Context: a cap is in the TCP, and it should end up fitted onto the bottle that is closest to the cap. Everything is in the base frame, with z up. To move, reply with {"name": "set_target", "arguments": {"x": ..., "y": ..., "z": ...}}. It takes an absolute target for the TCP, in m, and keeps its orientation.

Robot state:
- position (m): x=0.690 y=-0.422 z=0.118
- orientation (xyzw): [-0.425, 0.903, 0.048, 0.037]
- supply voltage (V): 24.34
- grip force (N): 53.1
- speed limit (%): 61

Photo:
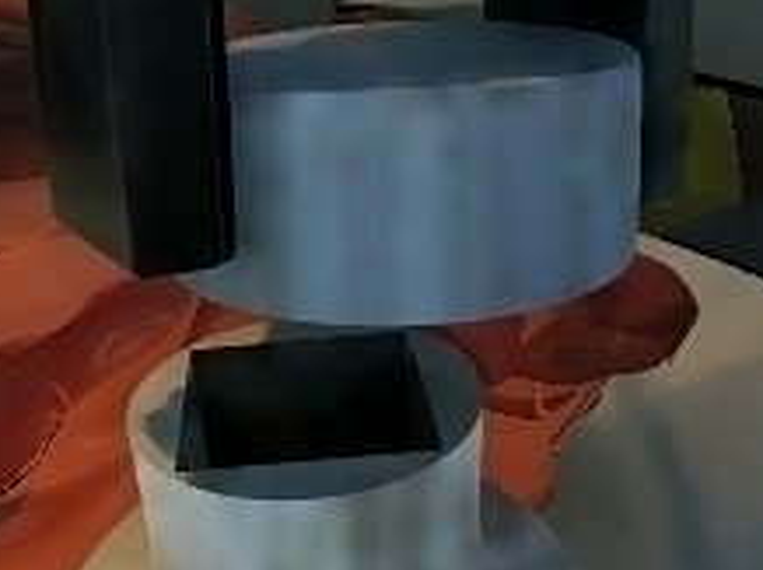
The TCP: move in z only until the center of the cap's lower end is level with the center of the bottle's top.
{"name": "set_target", "arguments": {"x": 0.690, "y": -0.422, "z": 0.105}}
